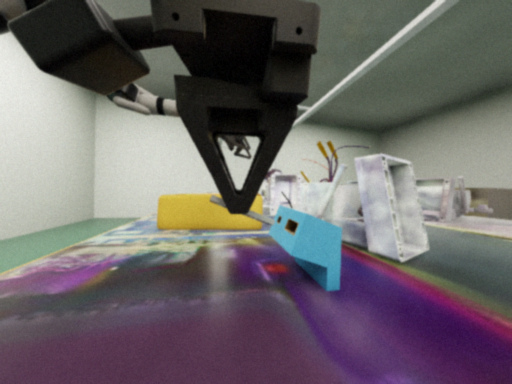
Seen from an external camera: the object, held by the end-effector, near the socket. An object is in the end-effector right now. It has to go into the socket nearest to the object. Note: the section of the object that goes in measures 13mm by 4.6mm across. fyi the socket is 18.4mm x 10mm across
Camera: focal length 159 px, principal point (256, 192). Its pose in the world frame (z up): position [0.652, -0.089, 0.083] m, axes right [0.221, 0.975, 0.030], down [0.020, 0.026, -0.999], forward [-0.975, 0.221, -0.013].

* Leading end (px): (271, 222)
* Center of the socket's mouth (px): (291, 226)
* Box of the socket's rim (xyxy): [284, 219, 298, 234]
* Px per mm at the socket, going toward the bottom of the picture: 1.1
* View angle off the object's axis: 69 degrees
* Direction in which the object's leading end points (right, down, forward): [0.90, 0.39, 0.20]
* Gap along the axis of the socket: 18 mm
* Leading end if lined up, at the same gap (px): (273, 219)
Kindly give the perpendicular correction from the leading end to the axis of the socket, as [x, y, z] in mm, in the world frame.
[1.6, 1.1, 2.9]
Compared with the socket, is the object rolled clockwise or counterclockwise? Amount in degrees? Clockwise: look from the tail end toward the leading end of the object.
Can't tell exactly from this view: somewhere between 5 degrees clockwise and 26 degrees counterclockwise. I'd look again from closer, or from another side.
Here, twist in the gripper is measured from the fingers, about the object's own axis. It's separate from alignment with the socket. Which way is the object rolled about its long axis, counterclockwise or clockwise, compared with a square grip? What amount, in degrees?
Hard to tell from this view: somewhere between 3 degrees counterclockwise and 34 degrees counterclockwise. I'd look again from closer, or from another side.
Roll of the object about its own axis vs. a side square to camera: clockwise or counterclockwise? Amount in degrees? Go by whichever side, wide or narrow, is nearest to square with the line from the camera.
Hard to tell from this view: probably between 20 degrees clockwise and 11 degrees counterclockwise. I'd look again from closer, or from another side.
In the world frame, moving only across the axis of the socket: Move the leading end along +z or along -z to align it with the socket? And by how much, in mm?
+z, 3 mm
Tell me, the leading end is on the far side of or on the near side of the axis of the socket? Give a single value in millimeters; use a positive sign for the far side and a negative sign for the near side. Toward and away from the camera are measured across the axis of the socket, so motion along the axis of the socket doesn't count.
2
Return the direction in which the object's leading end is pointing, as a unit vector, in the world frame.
[0.01, 0.93, -0.37]
